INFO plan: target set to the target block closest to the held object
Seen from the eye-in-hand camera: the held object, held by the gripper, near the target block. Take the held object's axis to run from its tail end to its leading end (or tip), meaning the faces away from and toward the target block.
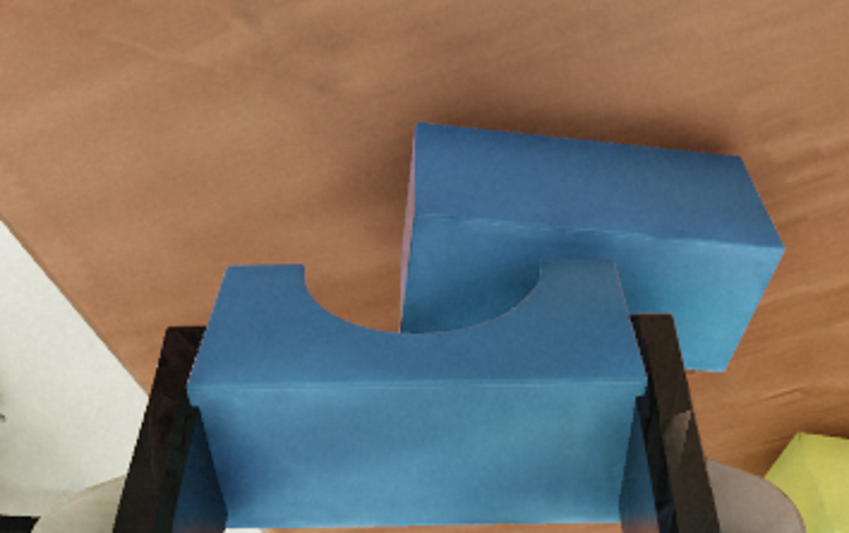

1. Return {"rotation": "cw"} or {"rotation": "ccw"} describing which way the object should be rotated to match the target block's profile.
{"rotation": "cw"}
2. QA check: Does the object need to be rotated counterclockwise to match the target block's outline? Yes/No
No
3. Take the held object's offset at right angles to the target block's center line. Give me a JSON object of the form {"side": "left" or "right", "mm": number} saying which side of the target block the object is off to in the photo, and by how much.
{"side": "left", "mm": 27.1}
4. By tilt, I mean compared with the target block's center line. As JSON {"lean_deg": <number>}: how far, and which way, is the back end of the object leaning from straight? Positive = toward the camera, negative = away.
{"lean_deg": 5}
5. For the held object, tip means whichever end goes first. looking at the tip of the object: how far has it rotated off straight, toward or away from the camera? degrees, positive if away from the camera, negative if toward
+5°
